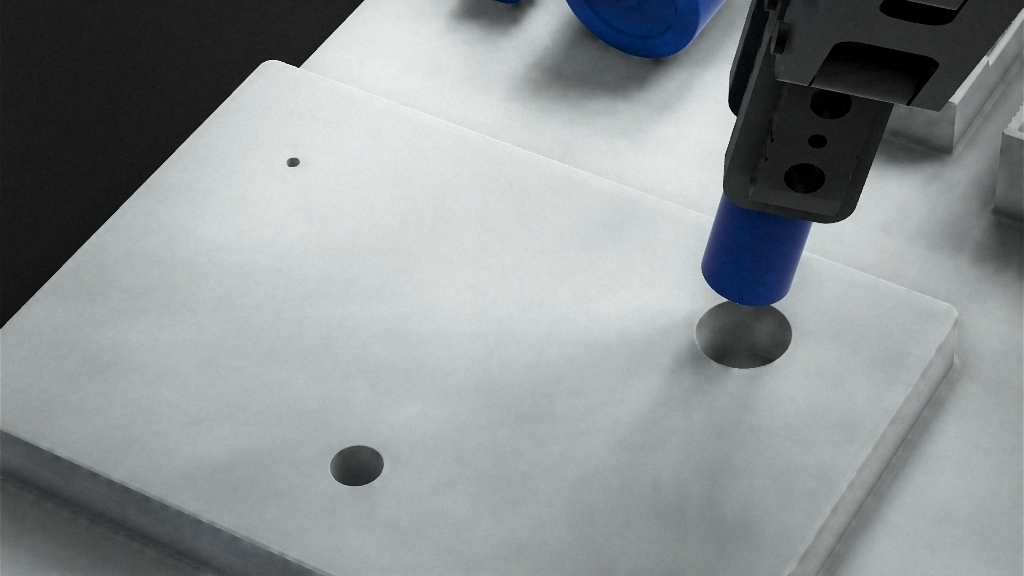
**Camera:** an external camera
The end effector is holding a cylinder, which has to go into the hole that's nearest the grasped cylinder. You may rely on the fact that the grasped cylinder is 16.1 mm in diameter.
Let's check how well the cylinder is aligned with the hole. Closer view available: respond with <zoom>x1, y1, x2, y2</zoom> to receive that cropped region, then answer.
<zoom>640, 170, 870, 400</zoom>
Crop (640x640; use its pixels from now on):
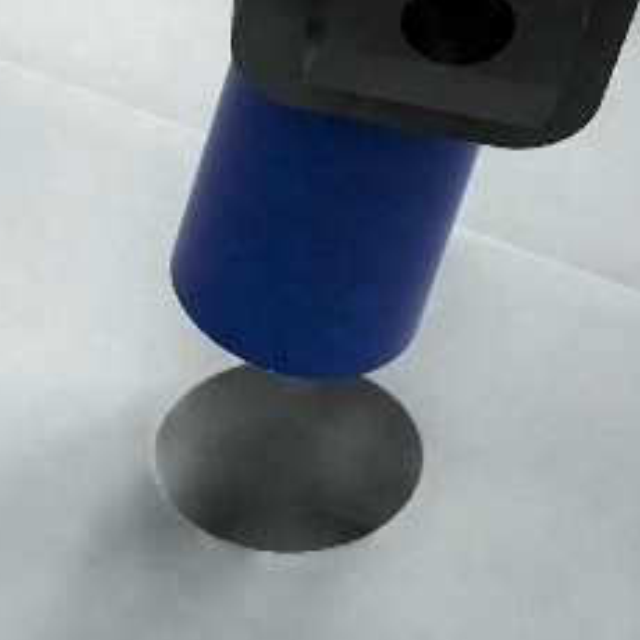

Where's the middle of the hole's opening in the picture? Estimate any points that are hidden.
(287, 453)

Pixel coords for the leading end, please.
(294, 291)

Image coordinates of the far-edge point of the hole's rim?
(289, 358)

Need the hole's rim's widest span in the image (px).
267

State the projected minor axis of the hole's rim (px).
191

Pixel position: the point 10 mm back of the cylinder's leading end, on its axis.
(331, 178)

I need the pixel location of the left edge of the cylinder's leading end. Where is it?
(168, 270)

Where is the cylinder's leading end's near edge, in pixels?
(293, 382)

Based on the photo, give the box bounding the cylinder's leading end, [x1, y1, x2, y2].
[169, 201, 419, 384]

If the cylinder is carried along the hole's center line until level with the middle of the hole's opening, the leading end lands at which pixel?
(292, 422)

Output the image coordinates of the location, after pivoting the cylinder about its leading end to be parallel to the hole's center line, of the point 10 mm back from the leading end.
(296, 176)

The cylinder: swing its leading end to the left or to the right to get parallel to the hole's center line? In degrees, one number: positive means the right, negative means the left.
12

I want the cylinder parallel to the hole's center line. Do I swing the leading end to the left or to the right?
Right

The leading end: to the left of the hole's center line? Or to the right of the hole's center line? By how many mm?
0 mm

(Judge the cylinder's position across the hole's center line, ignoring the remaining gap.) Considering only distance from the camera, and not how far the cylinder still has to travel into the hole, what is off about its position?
It is too far from the camera

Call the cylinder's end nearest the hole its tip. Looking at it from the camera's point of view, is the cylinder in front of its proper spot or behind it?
behind
